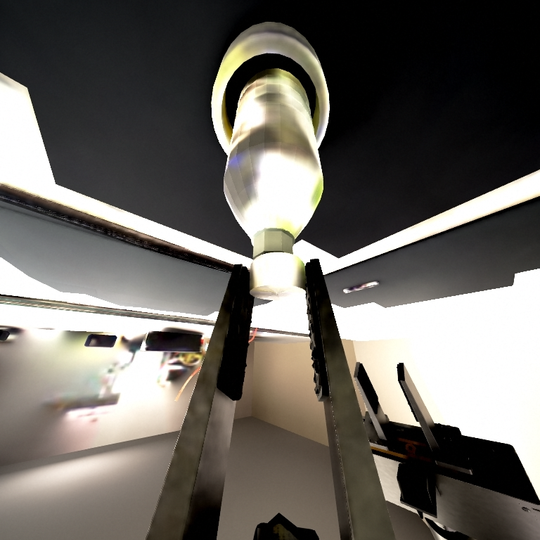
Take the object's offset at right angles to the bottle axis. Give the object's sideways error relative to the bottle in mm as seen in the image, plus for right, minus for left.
+2.3 mm
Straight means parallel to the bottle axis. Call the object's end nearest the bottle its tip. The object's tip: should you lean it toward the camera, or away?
away
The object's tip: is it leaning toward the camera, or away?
toward
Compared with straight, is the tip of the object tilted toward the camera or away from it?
The tip is tilted 3.4° toward the camera.
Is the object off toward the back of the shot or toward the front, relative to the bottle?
Toward the front
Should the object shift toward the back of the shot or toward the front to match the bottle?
Toward the back
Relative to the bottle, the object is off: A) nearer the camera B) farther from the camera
A
